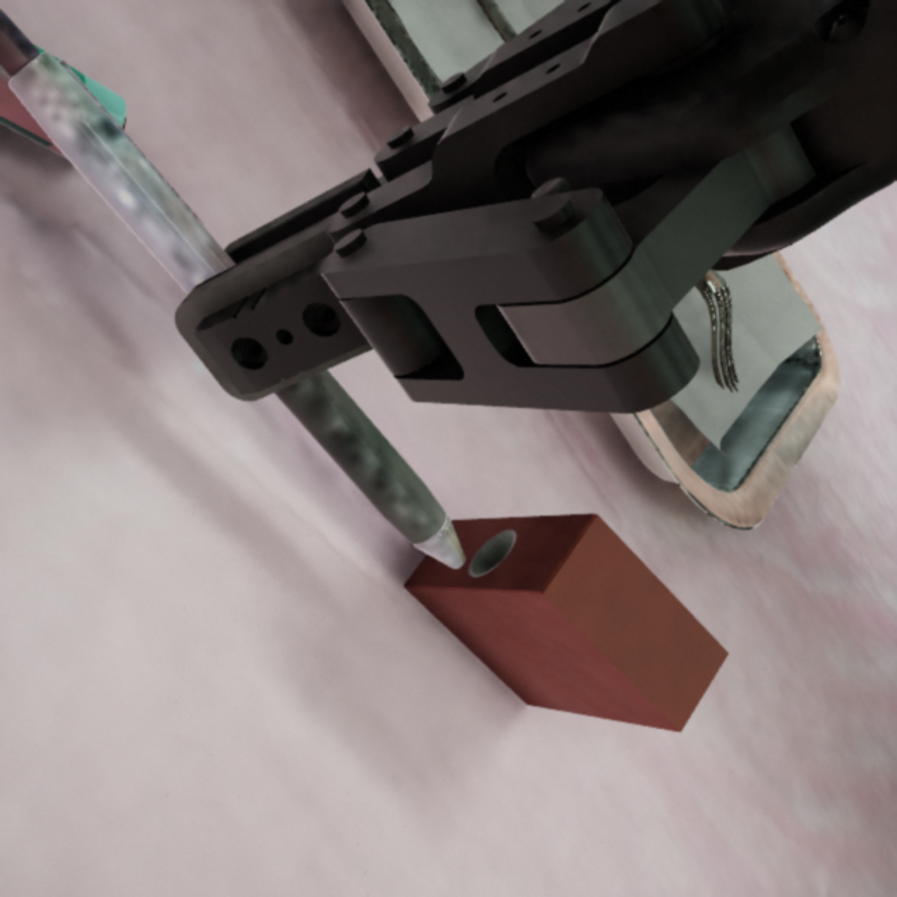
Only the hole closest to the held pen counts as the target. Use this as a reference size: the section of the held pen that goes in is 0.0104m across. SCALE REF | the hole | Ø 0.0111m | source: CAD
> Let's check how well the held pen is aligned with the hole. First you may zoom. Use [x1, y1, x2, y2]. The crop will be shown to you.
[330, 420, 570, 660]
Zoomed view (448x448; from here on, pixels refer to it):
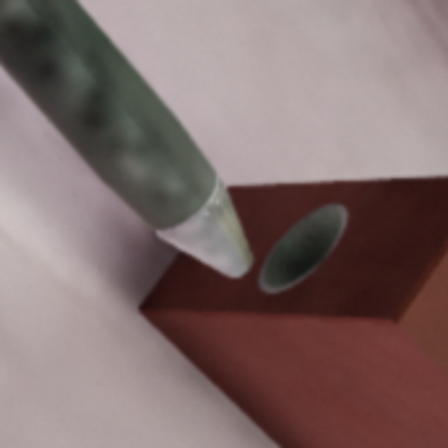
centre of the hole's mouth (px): (302, 248)
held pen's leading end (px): (243, 269)
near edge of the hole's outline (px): (318, 262)
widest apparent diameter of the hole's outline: 103 px
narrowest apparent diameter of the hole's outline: 41 px
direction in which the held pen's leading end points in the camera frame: [0.60, 0.72, 0.35]
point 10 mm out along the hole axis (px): (242, 186)
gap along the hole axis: 3.4 mm
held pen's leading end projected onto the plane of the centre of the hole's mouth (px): (264, 289)
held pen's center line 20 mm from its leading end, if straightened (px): (118, 145)
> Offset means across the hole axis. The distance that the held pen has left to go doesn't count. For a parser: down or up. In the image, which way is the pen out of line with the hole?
down
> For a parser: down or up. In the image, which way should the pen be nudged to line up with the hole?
up
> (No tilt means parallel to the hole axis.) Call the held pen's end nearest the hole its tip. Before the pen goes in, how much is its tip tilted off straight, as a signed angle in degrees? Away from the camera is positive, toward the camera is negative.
+2°
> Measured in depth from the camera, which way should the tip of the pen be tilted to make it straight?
Toward the camera
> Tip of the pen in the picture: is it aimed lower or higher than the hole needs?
lower
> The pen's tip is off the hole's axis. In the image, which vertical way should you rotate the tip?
Up
